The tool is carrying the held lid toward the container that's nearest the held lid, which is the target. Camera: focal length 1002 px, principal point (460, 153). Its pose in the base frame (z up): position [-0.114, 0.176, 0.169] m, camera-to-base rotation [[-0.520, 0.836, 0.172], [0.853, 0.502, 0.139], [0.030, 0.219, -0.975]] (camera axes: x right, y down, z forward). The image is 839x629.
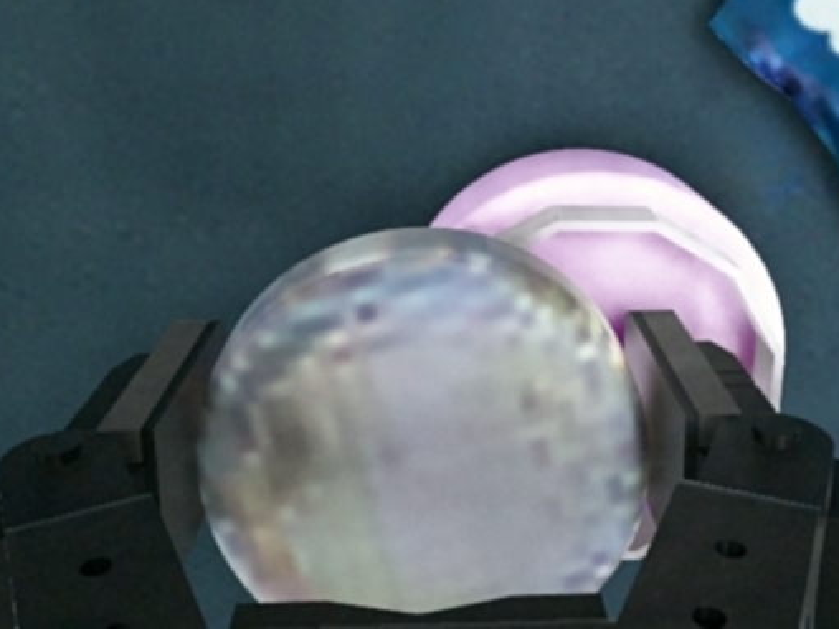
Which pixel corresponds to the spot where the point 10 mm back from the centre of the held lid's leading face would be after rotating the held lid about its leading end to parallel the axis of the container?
(424, 470)

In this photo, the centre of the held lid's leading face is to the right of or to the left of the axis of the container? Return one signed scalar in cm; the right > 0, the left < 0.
-2.5

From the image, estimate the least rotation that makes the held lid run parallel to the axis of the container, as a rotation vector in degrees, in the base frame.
[0, 0, 0]

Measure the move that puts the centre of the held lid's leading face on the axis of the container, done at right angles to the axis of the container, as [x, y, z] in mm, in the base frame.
[-15.5, 19.8, 0.0]

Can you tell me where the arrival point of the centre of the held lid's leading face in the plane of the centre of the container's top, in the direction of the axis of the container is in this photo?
(424, 419)

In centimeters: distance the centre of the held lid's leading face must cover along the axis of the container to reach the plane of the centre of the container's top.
0.4 cm

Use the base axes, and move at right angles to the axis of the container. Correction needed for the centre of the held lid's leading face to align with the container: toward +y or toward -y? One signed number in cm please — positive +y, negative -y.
2.0

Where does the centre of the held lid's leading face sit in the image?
(424, 432)

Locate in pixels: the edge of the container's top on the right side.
(784, 367)

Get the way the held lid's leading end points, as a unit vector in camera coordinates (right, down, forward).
[-0.03, -0.23, 0.97]

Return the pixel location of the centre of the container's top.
(598, 398)

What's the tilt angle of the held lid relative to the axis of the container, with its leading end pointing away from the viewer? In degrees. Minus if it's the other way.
0
